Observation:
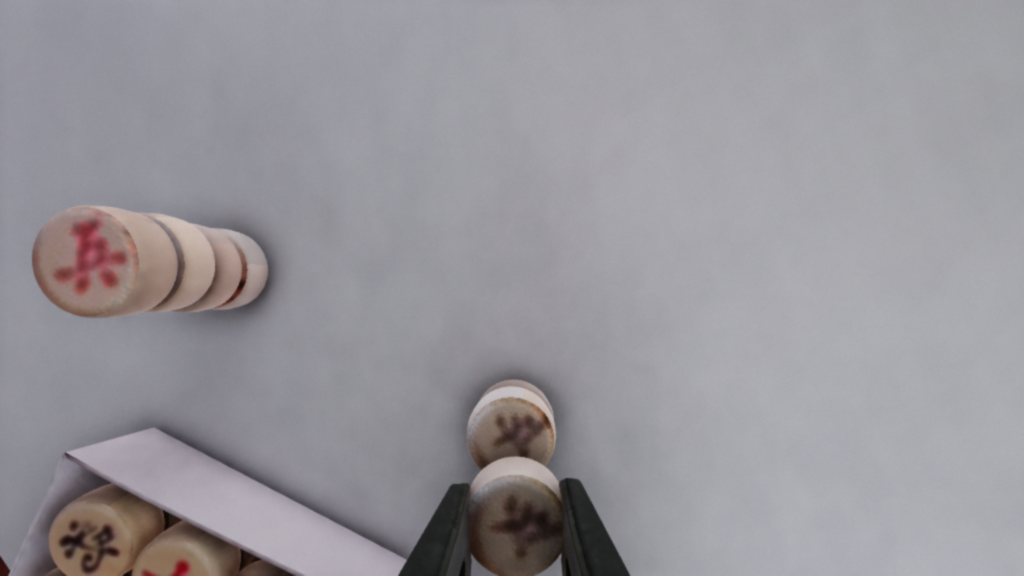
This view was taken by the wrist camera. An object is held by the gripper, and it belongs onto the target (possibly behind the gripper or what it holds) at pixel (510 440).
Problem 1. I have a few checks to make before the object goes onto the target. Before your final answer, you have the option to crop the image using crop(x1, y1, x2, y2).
crop(430, 306, 700, 576)
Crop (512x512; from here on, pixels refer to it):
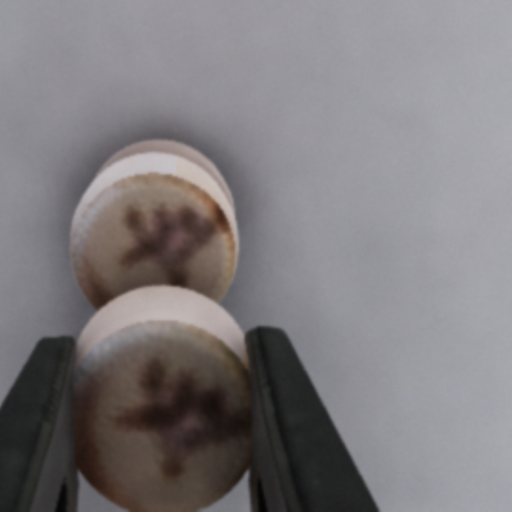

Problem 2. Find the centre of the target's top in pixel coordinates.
(153, 255)

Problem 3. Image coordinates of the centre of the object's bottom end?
(162, 372)

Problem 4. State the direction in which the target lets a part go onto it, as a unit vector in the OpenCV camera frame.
[0.02, -0.04, 1.00]

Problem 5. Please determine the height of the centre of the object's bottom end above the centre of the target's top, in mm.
7.0 mm

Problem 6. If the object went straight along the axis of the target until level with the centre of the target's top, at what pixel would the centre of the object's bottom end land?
(162, 341)

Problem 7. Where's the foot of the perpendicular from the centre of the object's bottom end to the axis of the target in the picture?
(152, 279)

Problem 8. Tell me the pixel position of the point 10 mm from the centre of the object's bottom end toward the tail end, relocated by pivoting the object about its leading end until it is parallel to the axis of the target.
(162, 425)

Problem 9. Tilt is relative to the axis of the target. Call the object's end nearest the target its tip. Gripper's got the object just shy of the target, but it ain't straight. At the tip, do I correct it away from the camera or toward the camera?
Toward

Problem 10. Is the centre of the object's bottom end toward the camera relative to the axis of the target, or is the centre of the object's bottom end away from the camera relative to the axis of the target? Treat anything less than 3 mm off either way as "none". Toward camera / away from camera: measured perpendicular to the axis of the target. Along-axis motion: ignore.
away

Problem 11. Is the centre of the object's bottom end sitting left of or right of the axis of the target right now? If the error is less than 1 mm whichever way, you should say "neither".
right

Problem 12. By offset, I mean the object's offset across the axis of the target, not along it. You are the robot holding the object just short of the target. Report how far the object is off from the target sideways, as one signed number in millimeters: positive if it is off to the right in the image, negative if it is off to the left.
+1.7 mm

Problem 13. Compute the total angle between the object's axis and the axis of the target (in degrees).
3°

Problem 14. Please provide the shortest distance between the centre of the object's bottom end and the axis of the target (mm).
13.6 mm
